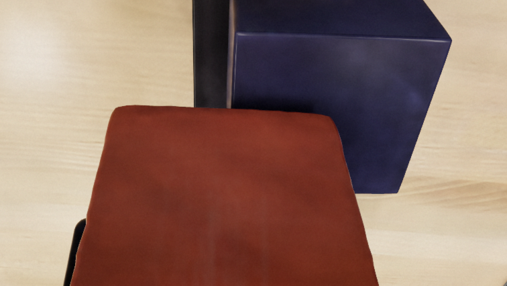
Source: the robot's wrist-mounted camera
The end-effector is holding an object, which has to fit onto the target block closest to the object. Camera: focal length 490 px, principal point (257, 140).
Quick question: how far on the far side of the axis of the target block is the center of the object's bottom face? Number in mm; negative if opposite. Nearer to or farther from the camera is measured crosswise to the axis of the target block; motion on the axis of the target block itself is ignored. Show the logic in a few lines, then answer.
Leading end at (220, 181), target block at (329, 125)
Gap along the axis ≈ 3.8 mm
Pushed straight on, it lands at (220, 171)
Its miss has a component of 32.5 px to the far side
Scale that way ≈ 2.93 px/mm
Offset = 32.5 / 2.93 = 11.1 mm
Answer: +11.1
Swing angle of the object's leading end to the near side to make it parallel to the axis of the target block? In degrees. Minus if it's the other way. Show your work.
If it were straight, the object would be seen about 44° from end-on
It's seen about 48° from end-on
Its rear end leans 48 - 44 = 4° to the far side, so its leading end points to the near side
Answer: -4
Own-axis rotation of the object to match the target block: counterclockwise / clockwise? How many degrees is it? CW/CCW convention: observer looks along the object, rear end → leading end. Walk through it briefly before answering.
Across its leading end, its midline runs from (122, 179) to (314, 183)
Matched to the target block, that would run from (122, 180) to (314, 182)
So it's rolled about 1° clockwise
Answer: 1 degree counterclockwise
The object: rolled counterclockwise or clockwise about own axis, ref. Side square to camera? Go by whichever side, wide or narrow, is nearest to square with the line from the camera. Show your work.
Across its leading end, its midline runs from (122, 179) to (314, 183)
Square to the camera, that would run from (123, 182) to (314, 180)
So it's rolled about 3° clockwise
Answer: clockwise
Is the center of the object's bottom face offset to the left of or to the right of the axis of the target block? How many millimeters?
29.2 mm left
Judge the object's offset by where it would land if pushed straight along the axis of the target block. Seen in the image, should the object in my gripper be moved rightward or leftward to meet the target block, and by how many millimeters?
Rightward, 29.2 mm
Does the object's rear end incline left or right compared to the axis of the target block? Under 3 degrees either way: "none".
none
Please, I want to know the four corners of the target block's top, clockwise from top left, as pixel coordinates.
(235, 31), (455, 41), (398, 195), (227, 193)
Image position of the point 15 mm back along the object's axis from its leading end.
(220, 228)
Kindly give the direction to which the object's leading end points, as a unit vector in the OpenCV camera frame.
[-0.06, -0.69, 0.72]
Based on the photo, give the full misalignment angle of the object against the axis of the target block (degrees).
4
